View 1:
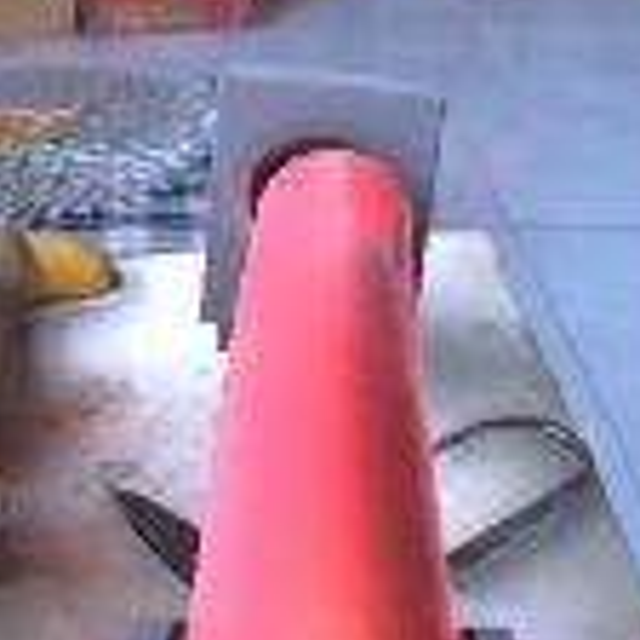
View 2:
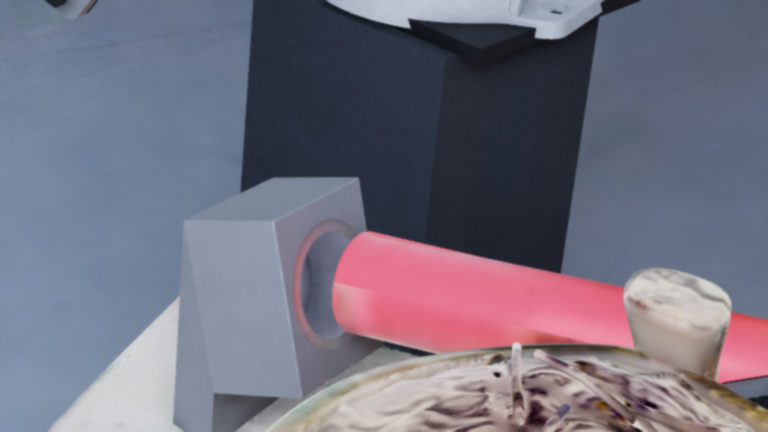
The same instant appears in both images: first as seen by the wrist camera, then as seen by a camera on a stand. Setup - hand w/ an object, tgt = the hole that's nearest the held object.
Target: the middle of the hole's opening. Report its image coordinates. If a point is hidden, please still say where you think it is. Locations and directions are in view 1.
(319, 212)

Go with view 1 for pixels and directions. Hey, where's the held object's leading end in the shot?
(334, 219)

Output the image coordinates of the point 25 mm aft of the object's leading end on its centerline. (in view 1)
(333, 263)

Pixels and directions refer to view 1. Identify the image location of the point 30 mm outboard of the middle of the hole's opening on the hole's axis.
(316, 240)

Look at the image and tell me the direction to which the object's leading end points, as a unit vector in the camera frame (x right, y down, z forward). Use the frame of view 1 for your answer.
[-0.01, -0.51, 0.86]

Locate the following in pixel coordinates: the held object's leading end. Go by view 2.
(357, 281)

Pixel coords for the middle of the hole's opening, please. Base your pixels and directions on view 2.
(331, 285)

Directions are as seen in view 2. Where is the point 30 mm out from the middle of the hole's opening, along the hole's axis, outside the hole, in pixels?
(403, 287)

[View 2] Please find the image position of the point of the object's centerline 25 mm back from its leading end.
(419, 295)

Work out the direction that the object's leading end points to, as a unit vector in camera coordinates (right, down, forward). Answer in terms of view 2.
[-0.87, -0.18, 0.46]

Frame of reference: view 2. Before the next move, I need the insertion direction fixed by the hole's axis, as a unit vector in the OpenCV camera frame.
[-0.84, -0.01, 0.54]

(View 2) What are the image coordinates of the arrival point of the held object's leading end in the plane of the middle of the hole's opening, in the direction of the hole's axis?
(337, 281)

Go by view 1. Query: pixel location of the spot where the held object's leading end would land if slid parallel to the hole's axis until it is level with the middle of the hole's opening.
(334, 212)

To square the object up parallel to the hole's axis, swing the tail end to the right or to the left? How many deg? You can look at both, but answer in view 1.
0°

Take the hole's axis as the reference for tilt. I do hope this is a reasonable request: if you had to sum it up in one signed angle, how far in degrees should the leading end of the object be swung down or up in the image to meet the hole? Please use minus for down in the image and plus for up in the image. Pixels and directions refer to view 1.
-11°

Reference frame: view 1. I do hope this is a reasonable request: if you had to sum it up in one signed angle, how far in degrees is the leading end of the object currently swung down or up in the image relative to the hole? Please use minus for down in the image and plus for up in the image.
+11°

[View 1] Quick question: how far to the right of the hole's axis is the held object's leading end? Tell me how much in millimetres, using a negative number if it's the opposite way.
+3.8

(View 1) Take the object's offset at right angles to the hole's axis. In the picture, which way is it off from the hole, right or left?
right

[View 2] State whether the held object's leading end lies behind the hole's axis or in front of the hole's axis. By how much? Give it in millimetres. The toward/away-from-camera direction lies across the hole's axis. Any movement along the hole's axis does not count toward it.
3.4 mm behind

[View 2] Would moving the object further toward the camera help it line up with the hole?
Yes

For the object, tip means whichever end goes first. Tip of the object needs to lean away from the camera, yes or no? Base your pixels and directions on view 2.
Yes

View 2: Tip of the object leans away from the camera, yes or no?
No
